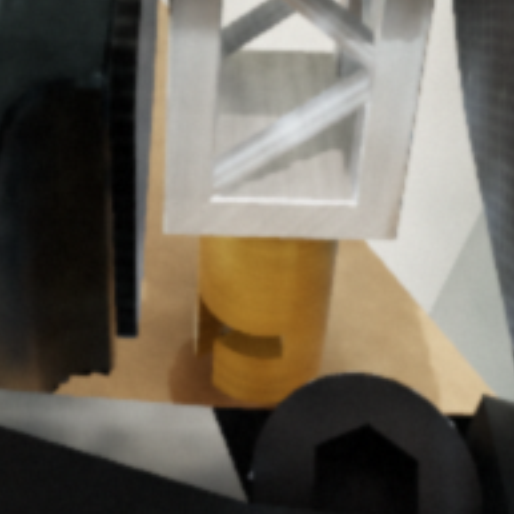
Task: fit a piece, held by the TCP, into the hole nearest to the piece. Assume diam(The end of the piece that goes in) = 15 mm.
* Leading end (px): (258, 348)
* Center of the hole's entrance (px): (244, 395)
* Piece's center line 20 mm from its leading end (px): (269, 224)
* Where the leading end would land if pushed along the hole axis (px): (245, 380)
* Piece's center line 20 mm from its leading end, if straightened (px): (316, 211)

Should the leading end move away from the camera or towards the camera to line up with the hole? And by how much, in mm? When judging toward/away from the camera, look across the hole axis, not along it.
2 mm towards

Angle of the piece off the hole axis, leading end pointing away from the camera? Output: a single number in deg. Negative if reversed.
14
